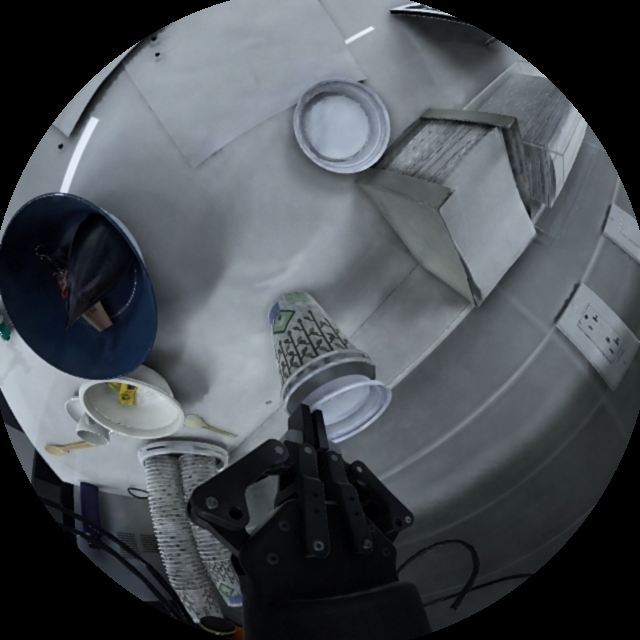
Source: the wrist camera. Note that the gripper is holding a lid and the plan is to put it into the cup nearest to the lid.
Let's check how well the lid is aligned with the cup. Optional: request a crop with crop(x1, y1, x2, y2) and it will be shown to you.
crop(260, 300, 440, 480)
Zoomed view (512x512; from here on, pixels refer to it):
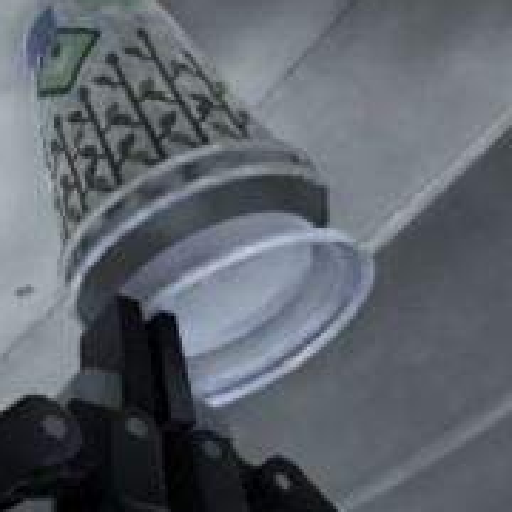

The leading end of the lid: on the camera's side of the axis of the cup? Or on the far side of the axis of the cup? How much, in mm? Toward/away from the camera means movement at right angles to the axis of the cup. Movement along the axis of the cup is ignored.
far side, 7 mm

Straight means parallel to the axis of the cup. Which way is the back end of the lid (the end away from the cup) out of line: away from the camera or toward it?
Toward it

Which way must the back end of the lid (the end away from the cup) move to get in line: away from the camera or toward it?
Away from the camera

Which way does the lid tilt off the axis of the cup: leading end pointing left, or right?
left

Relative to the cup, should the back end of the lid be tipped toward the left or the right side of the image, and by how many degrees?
Toward the left side, 2 degrees
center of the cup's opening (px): (207, 268)
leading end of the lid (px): (215, 291)
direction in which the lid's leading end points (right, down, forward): [-0.38, -0.56, 0.73]
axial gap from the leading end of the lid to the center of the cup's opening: 5 mm
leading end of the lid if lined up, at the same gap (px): (214, 282)
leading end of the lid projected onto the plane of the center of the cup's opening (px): (208, 278)
